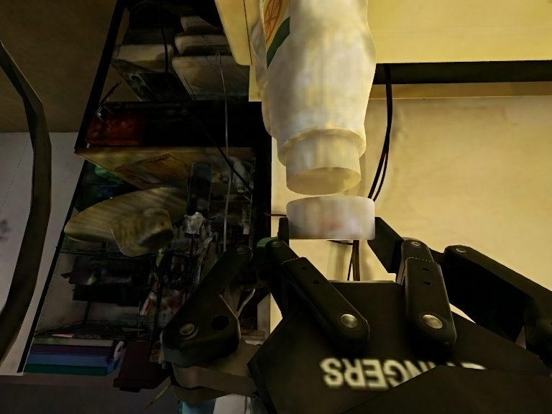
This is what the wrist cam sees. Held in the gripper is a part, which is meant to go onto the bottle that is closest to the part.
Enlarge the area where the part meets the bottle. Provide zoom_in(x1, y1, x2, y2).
zoom_in(270, 140, 420, 290)
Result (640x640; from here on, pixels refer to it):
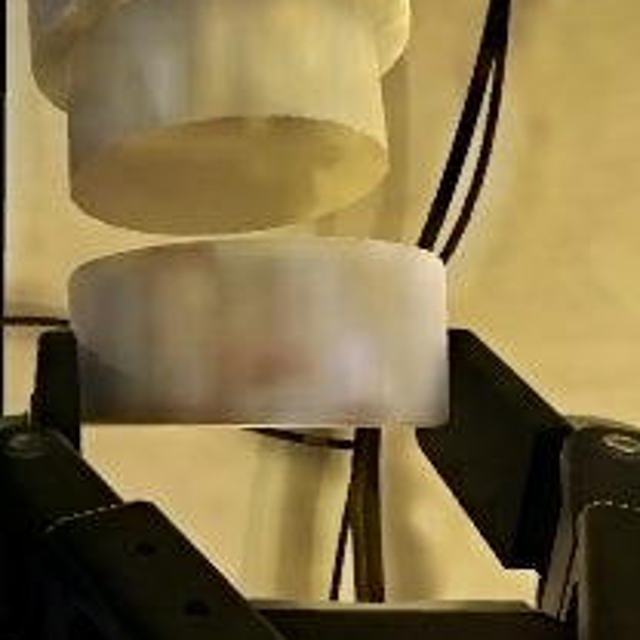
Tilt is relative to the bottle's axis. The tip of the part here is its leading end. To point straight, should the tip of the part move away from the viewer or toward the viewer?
away
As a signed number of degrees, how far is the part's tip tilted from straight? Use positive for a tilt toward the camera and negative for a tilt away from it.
+7.0°
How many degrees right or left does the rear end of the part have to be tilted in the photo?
2.7° right.
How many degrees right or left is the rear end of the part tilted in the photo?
2.7° left.
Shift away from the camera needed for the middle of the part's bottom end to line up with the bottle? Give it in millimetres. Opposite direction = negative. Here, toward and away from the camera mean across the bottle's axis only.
0.3
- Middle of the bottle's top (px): (224, 185)
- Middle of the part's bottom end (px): (247, 270)
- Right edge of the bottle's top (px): (391, 168)
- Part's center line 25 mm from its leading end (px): (252, 417)
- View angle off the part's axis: 80.6 degrees
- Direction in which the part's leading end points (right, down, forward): [0.00, -0.99, 0.15]
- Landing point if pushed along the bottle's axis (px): (240, 183)
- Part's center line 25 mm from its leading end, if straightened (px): (260, 415)
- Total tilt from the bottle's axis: 7.5 degrees
